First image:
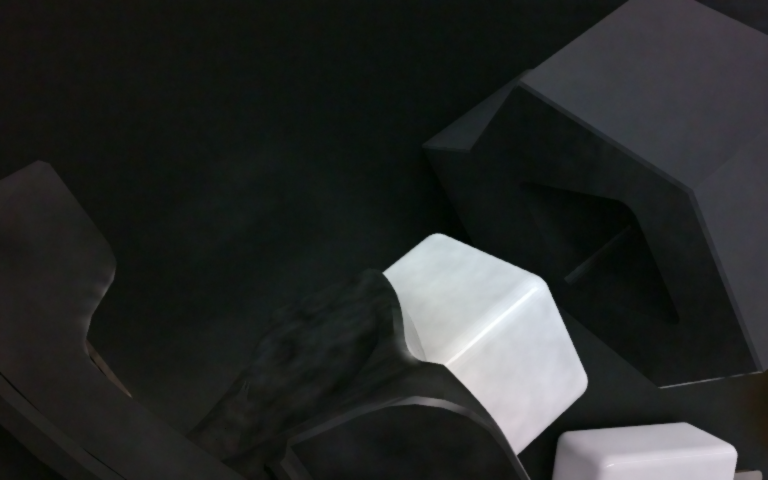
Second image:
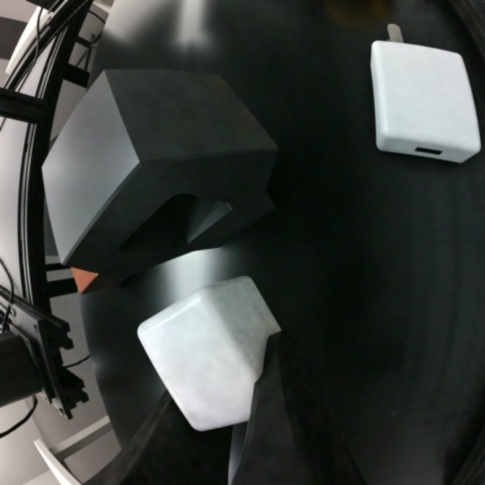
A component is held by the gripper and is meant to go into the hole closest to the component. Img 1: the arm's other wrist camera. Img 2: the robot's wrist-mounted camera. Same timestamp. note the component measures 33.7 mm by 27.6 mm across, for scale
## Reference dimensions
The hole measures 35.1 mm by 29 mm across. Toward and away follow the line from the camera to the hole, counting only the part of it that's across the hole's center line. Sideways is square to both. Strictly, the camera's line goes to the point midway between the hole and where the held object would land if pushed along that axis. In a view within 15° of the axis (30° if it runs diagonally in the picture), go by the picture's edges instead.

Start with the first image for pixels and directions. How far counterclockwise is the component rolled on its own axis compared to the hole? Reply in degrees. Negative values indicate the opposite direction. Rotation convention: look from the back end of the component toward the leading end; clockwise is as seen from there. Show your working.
Across its leading end, its midline runs from (487, 247) to (536, 352)
Matched to the hole, that would run from (482, 246) to (541, 354)
So it's rolled about 6° clockwise
Answer: -6
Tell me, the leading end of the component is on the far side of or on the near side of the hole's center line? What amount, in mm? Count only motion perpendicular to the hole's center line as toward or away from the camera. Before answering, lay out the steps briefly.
The first image: leading end at (513, 302), hole at (594, 249)
The second image: leading end at (195, 298), hole at (180, 226)
Let g be the gap along the axis, d the offset away from the first image's camera, and s the offset downward in the first image
s ≈ -2.0 mm
In the first image it looks 17.5 mm out along the axis: 0.9 g + 0.44 d = 17.5
In the second image it looks -6.0 mm across the axis (right is positive): 0.91 d + 0.41 s = -6.0
Solving: g = 22.2 mm, d = -5.7 mm
Answer: near side, 5.7 mm
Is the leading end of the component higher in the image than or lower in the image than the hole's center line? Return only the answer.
higher
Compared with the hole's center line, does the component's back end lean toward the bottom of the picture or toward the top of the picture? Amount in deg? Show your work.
Leading end at (513, 302)
10 mm back along its center line: (474, 335)
If it were straight, that would be at (473, 334)
The difference has a component of 1.3 px toward the bottom of the picture
At about 5.54 px/mm, that's 1.3 / 5.54 = 0.2 mm
Its back end leans asin(0.2 / 10) = 1° that way, so its leading end points toward the top of the picture
Answer: down, 1 degree
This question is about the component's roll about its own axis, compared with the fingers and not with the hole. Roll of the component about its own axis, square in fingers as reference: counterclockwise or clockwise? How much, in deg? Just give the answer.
clockwise, 7 degrees
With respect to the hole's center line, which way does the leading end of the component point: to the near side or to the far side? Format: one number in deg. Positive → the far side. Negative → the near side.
1
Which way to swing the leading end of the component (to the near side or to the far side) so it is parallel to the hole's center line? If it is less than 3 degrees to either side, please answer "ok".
ok
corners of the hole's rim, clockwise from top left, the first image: (514, 179), (630, 202), (684, 328), (566, 286)
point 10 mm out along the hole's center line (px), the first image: (558, 279)
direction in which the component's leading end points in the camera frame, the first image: [0.76, -0.59, 0.28]
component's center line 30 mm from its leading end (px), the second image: (245, 383)
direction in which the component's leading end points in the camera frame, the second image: [-0.49, -0.85, 0.20]
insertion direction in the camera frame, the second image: [-0.49, -0.85, 0.18]
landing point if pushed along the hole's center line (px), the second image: (163, 235)
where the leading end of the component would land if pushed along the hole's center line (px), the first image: (597, 233)
